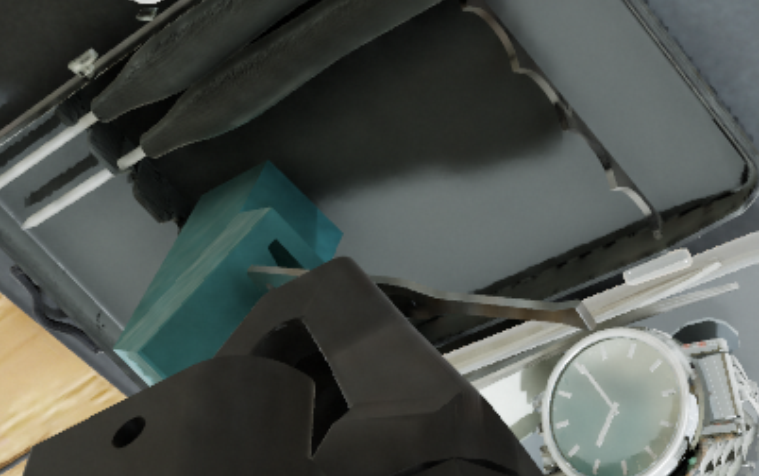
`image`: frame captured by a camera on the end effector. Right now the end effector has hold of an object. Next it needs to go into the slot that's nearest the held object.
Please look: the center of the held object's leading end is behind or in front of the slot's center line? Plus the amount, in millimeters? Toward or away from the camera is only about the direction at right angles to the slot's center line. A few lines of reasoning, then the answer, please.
Leading end at (258, 284), slot at (287, 264)
Gap along the axis ≈ 1.4 mm
Pushed straight in, it lands at (254, 284)
Its miss has a component of 33.9 px toward the viewer
Scale that way ≈ 6.19 px/mm
Offset = 33.9 / 6.19 = 5.5 mm
So: 5.5 mm in front
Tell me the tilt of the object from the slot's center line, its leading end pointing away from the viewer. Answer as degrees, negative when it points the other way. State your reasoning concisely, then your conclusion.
If it were straight, the object would be seen about 20° from end-on
It's seen about 34° from end-on
Its back end leans 34 - 20 = 14° away from the viewer, so its leading end points toward the viewer
So: -14
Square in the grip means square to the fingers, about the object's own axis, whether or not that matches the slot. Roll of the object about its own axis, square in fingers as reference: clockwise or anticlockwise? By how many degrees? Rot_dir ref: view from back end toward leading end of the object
0 deg
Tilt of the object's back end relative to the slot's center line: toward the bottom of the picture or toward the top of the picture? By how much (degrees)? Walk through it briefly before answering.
Leading end at (258, 284)
50 mm back along its center line: (496, 307)
If it were straight, that would be at (410, 278)
The difference has a component of 34.4 px toward the bottom of the picture
At about 8.62 px/mm, that's 34.4 / 8.62 = 4.0 mm
Its back end leans asin(4.0 / 50) = 5° that way, so its leading end points toward the top of the picture
So: 5 deg down
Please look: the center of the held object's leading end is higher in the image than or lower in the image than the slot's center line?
lower
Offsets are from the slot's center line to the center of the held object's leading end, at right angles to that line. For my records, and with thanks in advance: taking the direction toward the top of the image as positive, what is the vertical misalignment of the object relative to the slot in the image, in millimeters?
-2.7 mm
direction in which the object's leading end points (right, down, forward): [-0.52, -0.01, 0.85]
